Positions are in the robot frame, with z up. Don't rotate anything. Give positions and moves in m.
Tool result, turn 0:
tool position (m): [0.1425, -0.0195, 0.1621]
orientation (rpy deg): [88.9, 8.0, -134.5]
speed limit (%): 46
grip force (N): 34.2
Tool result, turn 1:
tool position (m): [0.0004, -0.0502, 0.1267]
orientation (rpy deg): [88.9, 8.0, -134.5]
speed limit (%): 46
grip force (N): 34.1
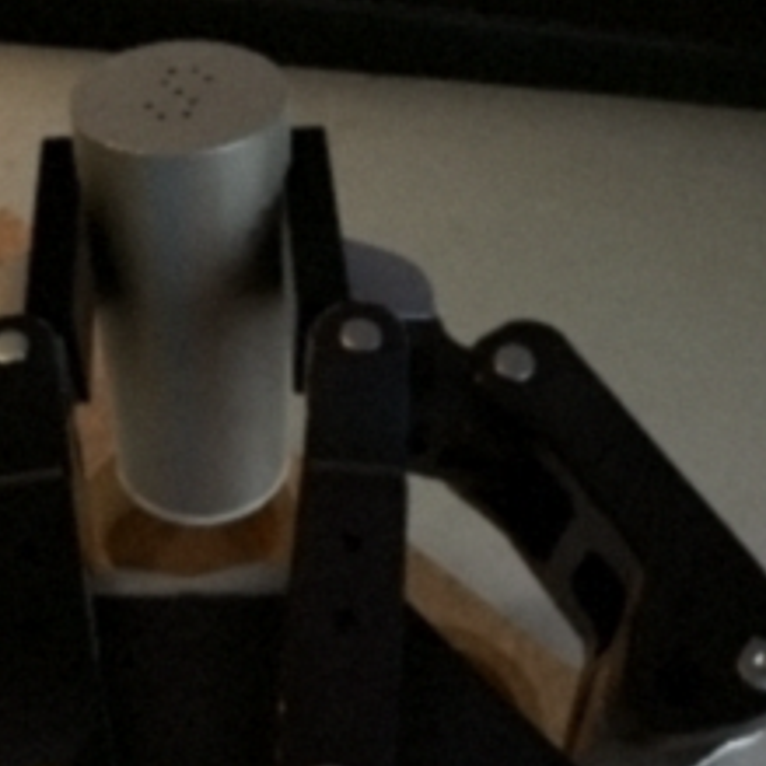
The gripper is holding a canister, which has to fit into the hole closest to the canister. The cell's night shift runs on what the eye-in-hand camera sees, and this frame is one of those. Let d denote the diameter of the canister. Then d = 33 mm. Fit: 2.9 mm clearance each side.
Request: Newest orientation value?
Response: [88.9, 8.0, -134.5]

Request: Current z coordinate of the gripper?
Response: 0.1267 m

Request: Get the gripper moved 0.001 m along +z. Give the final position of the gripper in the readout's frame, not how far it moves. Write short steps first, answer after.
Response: Now at [0.0004, -0.0502, 0.1267]
Move by [0.0000, 0.0000, 0.0010]
x: 0.0004 + 0.0000 = 0.0004
y: -0.0502 + 0.0000 = -0.0502
z: 0.1267 + 0.0010 = 0.1277
=> [0.0004, -0.0502, 0.1277]
